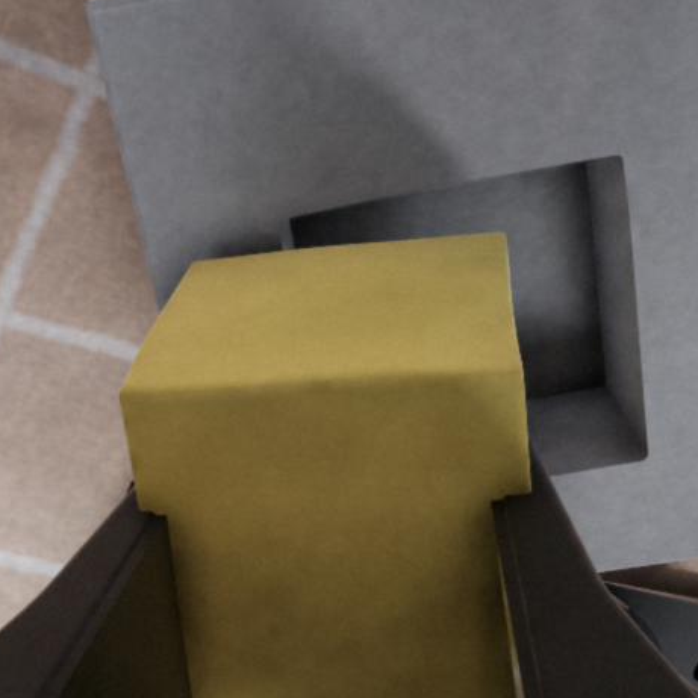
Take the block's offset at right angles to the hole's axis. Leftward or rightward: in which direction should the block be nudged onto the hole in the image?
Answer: Rightward
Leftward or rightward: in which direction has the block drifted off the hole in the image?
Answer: Leftward
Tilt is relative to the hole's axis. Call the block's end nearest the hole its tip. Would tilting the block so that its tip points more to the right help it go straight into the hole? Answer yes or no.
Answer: no
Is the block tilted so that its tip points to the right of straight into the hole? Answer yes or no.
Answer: yes
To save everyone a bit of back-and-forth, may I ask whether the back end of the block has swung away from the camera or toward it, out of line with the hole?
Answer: Toward
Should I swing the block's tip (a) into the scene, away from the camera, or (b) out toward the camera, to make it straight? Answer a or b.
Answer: b
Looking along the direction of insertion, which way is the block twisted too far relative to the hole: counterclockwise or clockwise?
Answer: clockwise
